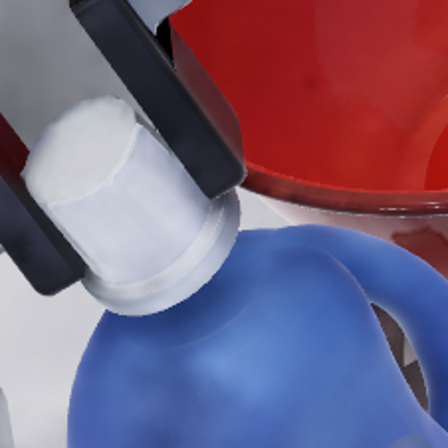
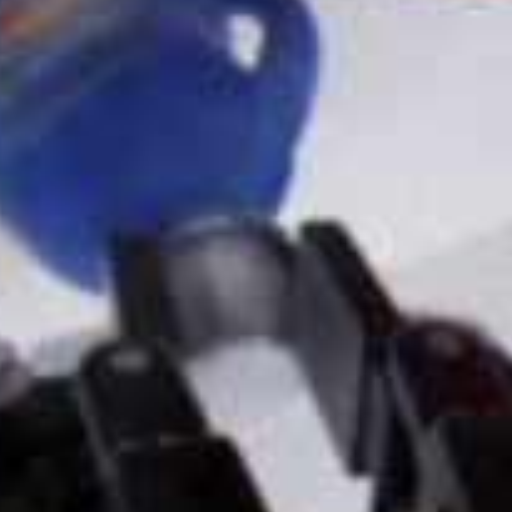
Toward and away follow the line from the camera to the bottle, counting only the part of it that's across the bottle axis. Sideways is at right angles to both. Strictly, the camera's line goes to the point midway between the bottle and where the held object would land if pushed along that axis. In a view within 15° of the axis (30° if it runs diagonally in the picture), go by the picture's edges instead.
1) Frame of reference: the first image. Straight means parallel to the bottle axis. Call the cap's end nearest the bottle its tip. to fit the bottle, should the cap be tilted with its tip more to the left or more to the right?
left
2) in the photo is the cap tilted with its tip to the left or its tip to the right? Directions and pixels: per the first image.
right
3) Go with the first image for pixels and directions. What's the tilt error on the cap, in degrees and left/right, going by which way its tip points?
14° right
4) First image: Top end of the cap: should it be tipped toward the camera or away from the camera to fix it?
away
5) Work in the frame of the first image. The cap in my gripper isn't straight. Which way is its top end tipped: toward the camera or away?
Toward the camera.
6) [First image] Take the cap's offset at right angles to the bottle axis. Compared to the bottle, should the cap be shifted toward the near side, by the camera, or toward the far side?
Toward the far side, 2.3 mm.
